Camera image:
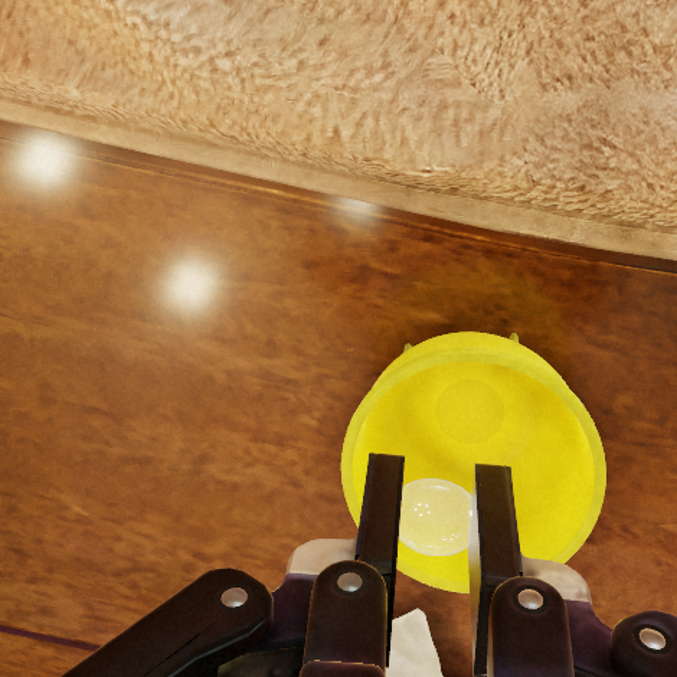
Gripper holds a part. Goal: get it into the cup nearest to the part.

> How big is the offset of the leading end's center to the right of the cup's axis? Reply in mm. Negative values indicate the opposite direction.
-8
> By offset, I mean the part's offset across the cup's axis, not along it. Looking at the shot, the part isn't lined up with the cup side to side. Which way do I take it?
Right
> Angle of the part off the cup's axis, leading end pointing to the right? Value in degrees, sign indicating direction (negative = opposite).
0
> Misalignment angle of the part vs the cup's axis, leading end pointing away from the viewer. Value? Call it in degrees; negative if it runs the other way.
-14
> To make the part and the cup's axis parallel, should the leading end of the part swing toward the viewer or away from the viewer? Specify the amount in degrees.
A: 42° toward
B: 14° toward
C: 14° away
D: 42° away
C
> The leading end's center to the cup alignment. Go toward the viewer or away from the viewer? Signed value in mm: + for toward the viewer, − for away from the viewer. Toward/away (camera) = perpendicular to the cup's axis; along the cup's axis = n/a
0
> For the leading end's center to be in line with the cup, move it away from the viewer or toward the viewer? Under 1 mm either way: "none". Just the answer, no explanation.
none
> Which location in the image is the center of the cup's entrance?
x=472, y=476
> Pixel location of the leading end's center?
x=435, y=506
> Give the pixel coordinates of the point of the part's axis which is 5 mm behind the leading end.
x=434, y=525
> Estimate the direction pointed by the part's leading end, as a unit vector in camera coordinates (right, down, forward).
[0.09, -0.41, 0.91]
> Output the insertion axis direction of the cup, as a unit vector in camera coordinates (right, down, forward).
[0.10, -0.18, 0.98]
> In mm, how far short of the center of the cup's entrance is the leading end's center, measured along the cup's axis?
14 mm
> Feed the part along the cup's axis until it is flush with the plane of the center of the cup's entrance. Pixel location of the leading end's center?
x=436, y=474
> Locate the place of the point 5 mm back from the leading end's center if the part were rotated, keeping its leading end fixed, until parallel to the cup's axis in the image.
x=434, y=520
